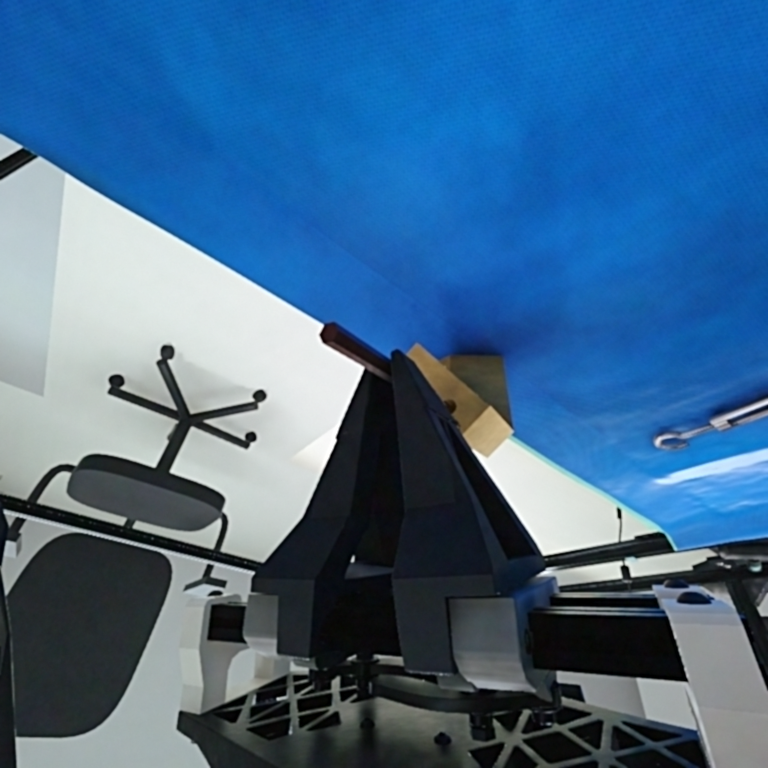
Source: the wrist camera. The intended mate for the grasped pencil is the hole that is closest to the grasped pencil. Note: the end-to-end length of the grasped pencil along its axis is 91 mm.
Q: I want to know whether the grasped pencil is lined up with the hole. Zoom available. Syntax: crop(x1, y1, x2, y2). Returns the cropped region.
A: crop(410, 370, 510, 470)
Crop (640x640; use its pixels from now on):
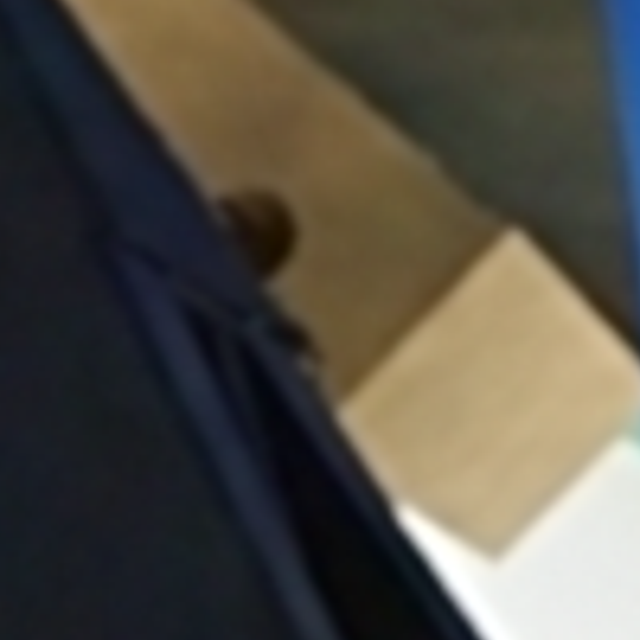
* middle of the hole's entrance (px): (247, 236)
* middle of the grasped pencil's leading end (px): (230, 227)
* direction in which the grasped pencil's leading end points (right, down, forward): [0.50, 0.27, 0.82]
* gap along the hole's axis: 3 mm
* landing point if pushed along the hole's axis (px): (242, 237)
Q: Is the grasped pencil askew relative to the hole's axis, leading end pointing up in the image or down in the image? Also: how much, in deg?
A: Hard to tell from this view: probably between 27° up and 11° down. A closer look or another angle would help.
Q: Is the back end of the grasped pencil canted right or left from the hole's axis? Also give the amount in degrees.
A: Hard to tell from this view: somewhere between 32° left and 6° right. I'd look again from closer, or from another side.
